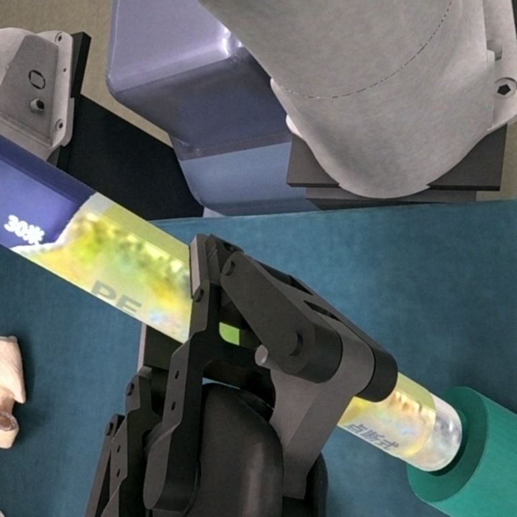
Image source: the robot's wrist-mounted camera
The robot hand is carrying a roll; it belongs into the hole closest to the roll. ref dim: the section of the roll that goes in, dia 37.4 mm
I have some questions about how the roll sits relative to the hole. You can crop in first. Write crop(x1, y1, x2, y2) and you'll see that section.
crop(297, 297, 517, 517)
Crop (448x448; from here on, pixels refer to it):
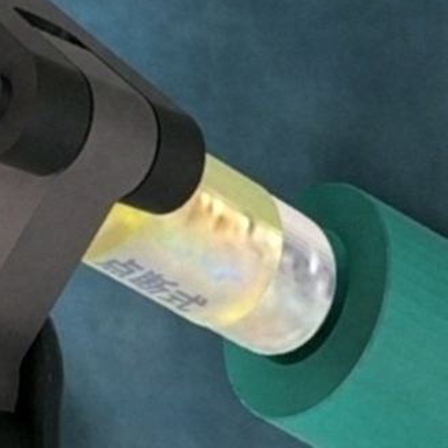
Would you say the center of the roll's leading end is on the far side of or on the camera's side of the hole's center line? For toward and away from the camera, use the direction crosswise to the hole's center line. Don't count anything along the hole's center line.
Camera's side
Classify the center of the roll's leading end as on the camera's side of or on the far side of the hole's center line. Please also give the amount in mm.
Camera's side, 15.1 mm
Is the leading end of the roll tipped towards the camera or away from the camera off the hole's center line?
Away
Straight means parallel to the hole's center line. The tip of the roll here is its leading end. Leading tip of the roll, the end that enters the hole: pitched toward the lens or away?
Away
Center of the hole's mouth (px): [297, 292]
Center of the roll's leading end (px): [280, 284]
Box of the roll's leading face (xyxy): [229, 217, 338, 356]
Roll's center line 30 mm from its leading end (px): [191, 233]
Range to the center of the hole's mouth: 27.2 cm
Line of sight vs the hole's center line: 57.5 deg
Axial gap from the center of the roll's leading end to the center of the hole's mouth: 14.5 mm
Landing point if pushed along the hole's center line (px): [329, 311]
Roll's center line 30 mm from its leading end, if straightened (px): [179, 226]
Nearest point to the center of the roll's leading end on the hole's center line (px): [251, 267]
